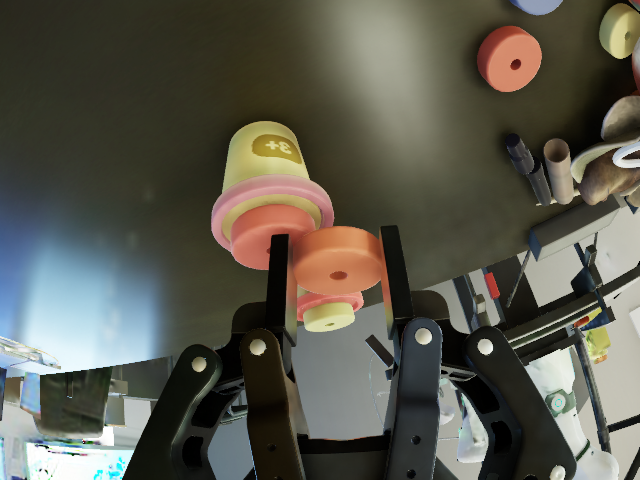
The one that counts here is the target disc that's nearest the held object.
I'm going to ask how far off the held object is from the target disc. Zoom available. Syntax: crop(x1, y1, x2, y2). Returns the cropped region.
crop(140, 30, 500, 390)
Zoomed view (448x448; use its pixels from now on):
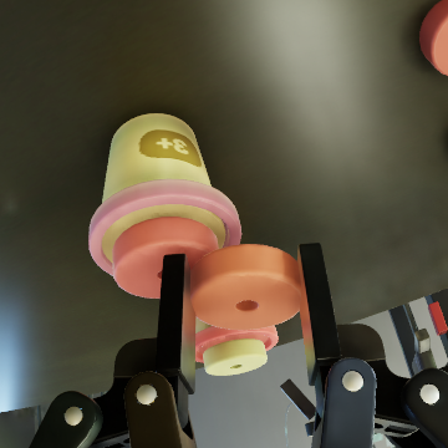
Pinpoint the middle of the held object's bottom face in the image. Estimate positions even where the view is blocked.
(245,276)
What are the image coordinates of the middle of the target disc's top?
(168,275)
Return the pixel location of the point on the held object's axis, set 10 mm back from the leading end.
(246,303)
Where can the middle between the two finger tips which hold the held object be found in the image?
(244,264)
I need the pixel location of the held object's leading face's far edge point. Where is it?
(245,304)
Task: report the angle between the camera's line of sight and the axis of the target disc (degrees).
60 deg
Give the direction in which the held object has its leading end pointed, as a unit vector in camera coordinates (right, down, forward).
[-0.01, -0.82, 0.58]
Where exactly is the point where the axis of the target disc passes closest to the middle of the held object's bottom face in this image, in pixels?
(169,290)
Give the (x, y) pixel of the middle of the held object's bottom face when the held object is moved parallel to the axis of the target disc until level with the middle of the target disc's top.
(242,261)
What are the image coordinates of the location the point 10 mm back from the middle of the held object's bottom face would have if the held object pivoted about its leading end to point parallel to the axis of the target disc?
(251,304)
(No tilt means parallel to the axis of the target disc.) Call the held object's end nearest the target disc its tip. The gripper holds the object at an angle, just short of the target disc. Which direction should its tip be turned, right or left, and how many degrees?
Left, 9 degrees
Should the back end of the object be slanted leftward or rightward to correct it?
It should be slanted rightward.
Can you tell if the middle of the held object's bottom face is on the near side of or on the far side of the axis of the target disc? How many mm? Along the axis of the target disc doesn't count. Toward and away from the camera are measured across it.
Near side, 0.7 mm
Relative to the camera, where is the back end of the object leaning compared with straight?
Toward the camera
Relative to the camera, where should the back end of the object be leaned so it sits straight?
Away from the camera
